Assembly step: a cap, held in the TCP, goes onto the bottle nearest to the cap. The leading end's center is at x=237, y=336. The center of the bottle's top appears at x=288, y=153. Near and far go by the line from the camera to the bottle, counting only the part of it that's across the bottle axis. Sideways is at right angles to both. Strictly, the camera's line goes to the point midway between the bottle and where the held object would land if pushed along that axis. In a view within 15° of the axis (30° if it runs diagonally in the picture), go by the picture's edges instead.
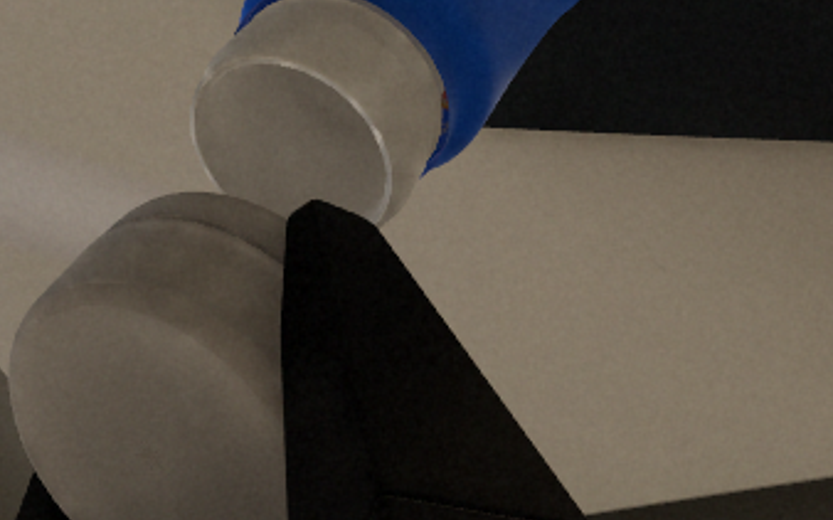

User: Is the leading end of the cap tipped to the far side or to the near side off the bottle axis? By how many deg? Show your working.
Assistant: Leading end at x=237, y=336
20 mm back along its center line: x=150, y=453
If it were straight, that would be at x=147, y=473
The difference has a component of 14.5 px to the near side
At about 4.66 px/mm, that's 14.5 / 4.66 = 3.1 mm
Its tail end leans asin(3.1 / 20) = 9° that way, so its leading end points to the far side
=> 9 deg to the far side
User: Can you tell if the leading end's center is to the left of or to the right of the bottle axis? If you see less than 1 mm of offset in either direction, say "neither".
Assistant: right
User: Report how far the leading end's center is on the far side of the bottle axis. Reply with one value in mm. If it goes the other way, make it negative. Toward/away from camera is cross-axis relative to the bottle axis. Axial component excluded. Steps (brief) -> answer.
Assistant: Leading end at x=237, y=336, bottle at x=288, y=153
Gap along the axis ≈ 22.9 mm
Pushed straight on, it lands at x=312, y=221
Its miss has a component of 39.7 px to the far side
Scale that way ≈ 4.92 px/mm
Offset = 39.7 / 4.92 = 8.1 mm
=> 8.1
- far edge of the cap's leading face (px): x=171, y=423
